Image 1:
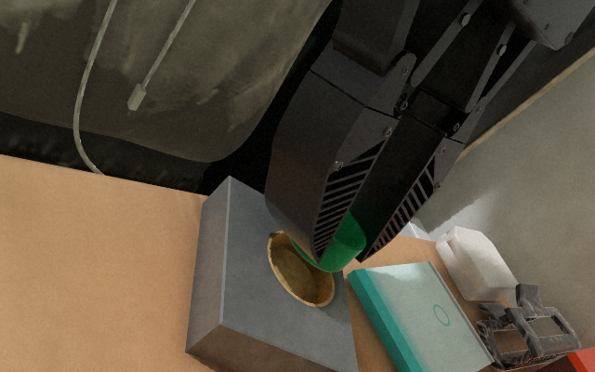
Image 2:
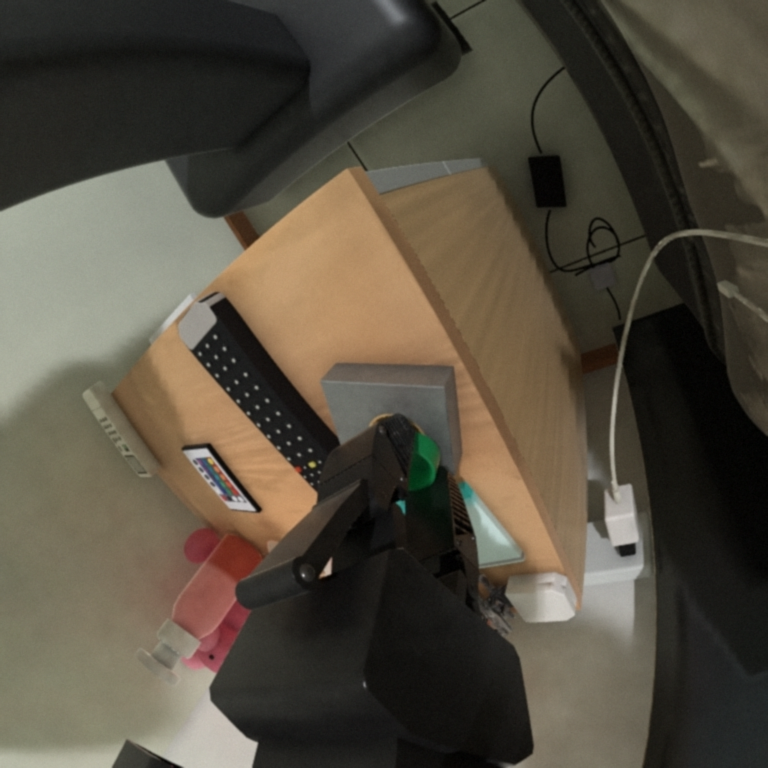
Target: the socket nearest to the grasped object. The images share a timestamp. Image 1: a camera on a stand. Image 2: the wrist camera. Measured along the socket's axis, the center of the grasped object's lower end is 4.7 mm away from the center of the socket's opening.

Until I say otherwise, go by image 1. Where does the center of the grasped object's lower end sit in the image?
(314, 244)
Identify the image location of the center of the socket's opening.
(302, 267)
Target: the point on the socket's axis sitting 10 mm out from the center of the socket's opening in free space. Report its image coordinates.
(318, 253)
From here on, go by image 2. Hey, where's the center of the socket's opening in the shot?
(397, 439)
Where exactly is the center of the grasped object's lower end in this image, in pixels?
(413, 451)
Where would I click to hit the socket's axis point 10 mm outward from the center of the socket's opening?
(391, 451)
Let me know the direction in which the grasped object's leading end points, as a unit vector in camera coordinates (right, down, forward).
[0.28, -0.50, 0.82]
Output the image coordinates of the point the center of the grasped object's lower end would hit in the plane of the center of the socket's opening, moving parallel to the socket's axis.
(415, 445)
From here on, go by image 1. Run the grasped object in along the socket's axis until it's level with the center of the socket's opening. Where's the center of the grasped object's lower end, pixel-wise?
(306, 250)
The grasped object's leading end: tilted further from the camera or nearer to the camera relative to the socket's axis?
Nearer
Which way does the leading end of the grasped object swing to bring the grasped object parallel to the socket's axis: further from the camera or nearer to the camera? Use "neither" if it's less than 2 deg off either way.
Further
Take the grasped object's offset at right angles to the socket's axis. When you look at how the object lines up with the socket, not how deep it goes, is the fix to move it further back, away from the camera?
No
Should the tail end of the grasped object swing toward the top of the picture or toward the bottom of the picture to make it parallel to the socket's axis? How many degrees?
Down, 6 deg
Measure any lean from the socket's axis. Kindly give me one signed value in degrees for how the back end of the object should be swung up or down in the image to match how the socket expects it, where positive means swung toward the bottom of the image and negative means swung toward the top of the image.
+6°
